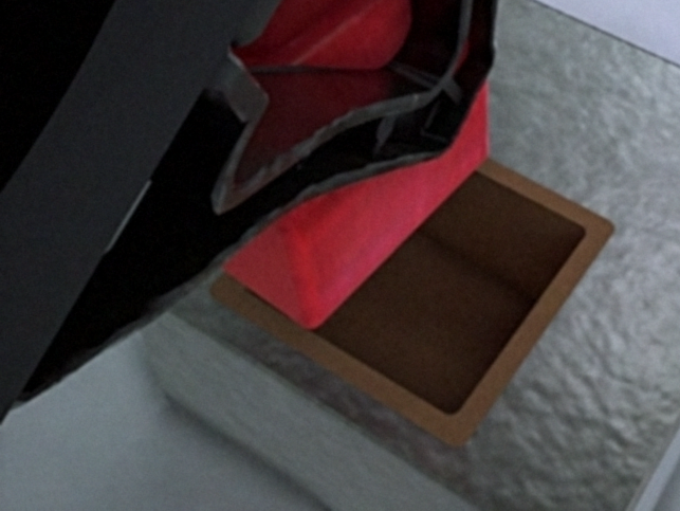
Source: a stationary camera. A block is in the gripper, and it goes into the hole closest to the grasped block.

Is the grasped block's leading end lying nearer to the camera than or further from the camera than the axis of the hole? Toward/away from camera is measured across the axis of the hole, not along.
Nearer
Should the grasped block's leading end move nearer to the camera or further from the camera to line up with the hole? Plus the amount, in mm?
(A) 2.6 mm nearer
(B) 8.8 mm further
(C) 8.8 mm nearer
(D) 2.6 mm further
D
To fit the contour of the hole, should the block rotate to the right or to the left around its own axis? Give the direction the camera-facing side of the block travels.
Right
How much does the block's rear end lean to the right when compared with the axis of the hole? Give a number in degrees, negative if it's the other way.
-2.6
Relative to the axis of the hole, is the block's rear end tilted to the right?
No
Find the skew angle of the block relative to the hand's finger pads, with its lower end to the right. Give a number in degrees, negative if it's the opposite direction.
0.2
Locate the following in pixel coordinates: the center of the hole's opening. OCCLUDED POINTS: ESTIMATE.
(420, 257)
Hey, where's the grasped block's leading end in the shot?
(308, 172)
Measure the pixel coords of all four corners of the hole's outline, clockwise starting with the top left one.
(393, 126), (589, 229), (453, 418), (237, 286)
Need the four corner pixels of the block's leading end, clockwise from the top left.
(115, 192), (305, 43), (492, 152), (311, 333)
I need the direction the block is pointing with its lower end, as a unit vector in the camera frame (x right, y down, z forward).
[-0.03, 0.68, 0.73]
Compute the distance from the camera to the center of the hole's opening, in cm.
15.2 cm
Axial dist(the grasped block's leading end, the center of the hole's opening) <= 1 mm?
No
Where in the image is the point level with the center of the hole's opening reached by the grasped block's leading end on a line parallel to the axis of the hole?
(323, 282)
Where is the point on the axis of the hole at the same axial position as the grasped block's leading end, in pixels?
(418, 147)
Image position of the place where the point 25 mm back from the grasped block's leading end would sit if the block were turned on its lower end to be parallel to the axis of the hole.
(287, 18)
